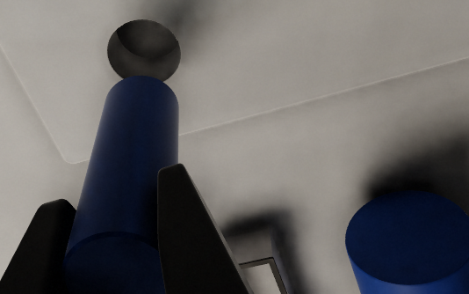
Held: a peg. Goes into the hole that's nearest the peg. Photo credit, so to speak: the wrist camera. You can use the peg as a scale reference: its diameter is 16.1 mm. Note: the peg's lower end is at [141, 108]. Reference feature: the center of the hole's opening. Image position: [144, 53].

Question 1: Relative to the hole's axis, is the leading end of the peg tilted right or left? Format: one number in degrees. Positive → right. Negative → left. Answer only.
-1

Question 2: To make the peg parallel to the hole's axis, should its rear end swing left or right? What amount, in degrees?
1° left

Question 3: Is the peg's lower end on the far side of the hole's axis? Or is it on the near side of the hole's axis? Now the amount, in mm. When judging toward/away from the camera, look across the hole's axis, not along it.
7 mm to the far side

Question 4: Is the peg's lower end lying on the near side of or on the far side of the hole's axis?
Far side

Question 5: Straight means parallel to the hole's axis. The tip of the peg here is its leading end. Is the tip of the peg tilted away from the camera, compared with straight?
Yes

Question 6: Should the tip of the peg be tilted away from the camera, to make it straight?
No

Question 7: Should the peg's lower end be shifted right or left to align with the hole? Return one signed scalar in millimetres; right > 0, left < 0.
-2

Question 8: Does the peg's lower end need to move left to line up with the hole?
Yes

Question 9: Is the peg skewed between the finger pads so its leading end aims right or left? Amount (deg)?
1° left
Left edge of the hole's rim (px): [107, 46]
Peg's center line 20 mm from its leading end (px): [134, 159]
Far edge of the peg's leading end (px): [135, 139]
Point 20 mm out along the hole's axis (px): [134, 99]
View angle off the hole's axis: 28°
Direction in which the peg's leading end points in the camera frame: [0.00, -0.44, 0.90]
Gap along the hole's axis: 12 mm
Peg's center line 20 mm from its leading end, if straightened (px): [130, 165]
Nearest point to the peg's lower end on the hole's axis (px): [138, 80]
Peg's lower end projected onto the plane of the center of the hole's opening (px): [147, 79]
